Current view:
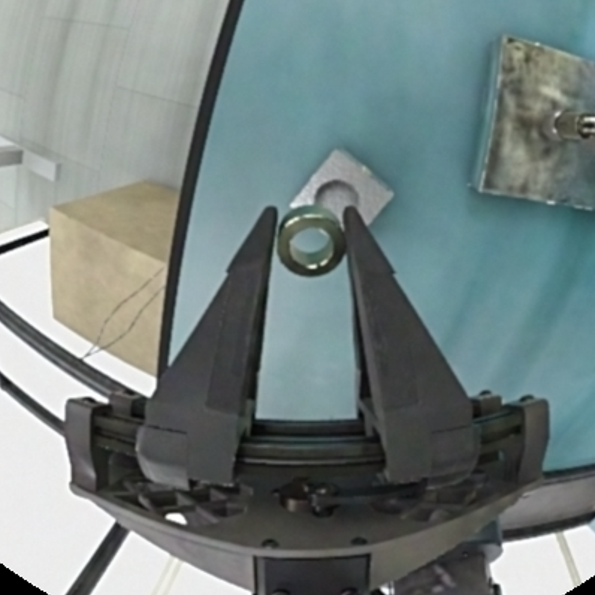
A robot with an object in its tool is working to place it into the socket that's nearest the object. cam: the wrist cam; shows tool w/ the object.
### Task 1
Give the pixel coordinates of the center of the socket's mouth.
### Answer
(336, 202)
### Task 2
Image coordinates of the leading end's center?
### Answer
(310, 234)
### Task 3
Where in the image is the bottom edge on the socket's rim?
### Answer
(335, 224)
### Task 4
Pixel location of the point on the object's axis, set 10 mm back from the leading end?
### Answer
(311, 245)
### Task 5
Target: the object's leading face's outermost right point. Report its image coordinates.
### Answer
(342, 233)
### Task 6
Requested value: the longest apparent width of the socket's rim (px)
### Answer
46 px
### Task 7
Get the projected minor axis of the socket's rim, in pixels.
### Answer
45 px
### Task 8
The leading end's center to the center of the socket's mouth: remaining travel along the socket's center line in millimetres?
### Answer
Hard to tell from nearly end-on: roughly 69 to 91 mm. A side view would help.
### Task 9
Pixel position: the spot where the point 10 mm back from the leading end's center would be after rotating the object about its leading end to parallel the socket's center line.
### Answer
(306, 242)
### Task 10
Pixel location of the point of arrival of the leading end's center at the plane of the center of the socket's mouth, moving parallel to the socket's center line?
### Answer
(325, 195)
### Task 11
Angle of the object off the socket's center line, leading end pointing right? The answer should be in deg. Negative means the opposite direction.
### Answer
-10
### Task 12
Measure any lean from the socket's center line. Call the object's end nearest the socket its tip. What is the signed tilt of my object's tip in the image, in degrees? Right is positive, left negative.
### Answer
-10°
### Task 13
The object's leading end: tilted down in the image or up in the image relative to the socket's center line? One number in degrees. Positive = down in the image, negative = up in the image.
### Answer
-6
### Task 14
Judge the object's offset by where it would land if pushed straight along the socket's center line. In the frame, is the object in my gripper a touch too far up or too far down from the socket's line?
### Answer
up
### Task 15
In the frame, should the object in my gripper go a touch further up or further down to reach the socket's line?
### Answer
down
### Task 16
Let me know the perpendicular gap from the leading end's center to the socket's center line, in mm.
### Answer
7.4 mm
